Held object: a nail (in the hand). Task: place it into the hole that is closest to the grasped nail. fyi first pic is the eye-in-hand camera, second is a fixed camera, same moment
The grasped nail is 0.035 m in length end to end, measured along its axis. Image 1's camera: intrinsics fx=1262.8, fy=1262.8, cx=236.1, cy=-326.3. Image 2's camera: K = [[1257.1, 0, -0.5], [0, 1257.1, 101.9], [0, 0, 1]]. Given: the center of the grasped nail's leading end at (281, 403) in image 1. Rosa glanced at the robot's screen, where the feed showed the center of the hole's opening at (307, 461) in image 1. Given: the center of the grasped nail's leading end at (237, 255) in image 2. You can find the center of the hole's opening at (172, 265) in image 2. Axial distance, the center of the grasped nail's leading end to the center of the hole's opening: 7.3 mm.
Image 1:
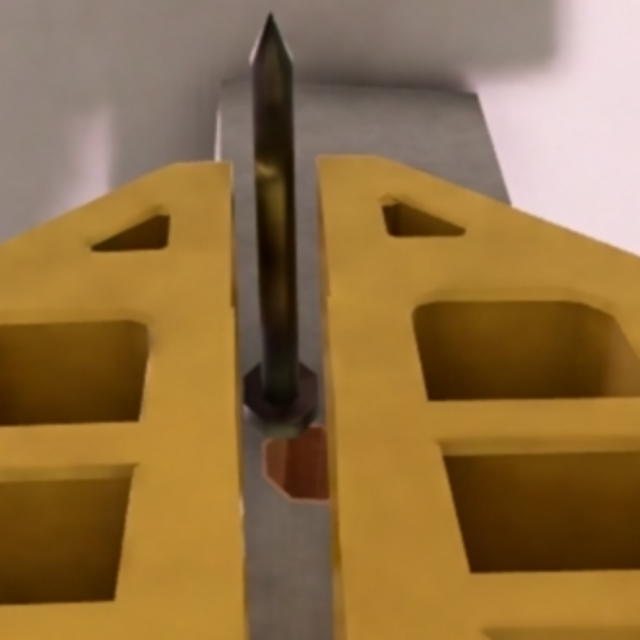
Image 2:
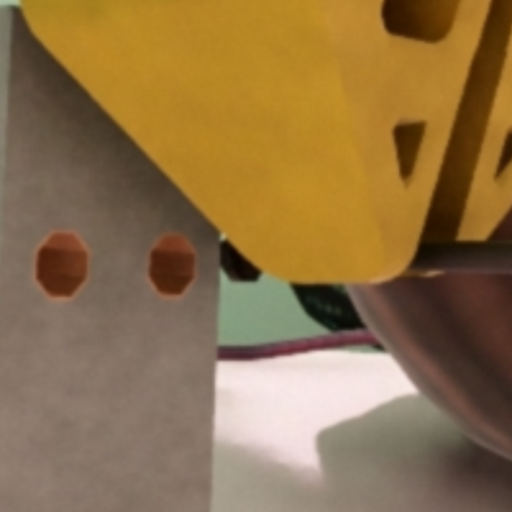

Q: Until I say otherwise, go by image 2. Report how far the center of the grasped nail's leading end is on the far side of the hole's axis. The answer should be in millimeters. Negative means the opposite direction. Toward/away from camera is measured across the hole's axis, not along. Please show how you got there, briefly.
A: Image 2: leading end at (237, 255), hole at (172, 265)
Image 1: leading end at (281, 403), hole at (307, 461)
Let g be the gap along the axis, d the offset away from image 2's camera, and s the offset downward in image 2
s ≈ -1.9 mm
In image 2 it looks 6.7 mm out along the axis: 0.66 g + 0.75 d + 0.01 s = 6.7
In image 1 it looks -2.4 mm across the axis (right is positive): -1.0 d - 0.05 s = -2.4
Solving: g = 7.3 mm, d = 2.5 mm
=> +2.5

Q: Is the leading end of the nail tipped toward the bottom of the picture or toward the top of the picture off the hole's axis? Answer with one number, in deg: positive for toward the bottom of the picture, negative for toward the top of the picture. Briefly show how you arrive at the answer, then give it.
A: Leading end at (237, 255)
30 mm back along its center line: (505, 256)
If it were straight, that would be at (487, 283)
The difference has a component of 29.5 px toward the top of the picture
At about 11.67 px/mm, that's 29.5 / 11.67 = 2.5 mm
Its rear end leans asin(2.5 / 30) = 5° that way, so its leading end points toward the bottom of the picture
=> +5

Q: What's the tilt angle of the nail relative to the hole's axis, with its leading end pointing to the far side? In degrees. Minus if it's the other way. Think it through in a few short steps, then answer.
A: Leading end at (237, 255)
30 mm back along its center line: (505, 256)
If it were straight, that would be at (487, 283)
The difference has a component of 18.6 px to the far side
At about 7.18 px/mm, that's 18.6 / 7.18 = 2.6 mm
Its rear end leans asin(2.6 / 30) = 5° that way, so its leading end points to the near side
=> -5
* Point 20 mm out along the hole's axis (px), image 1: (328, 247)
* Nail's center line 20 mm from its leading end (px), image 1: (275, 192)
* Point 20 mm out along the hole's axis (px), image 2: (311, 284)
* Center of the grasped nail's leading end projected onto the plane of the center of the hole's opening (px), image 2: (190, 250)
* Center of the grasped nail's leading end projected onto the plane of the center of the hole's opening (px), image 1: (274, 479)
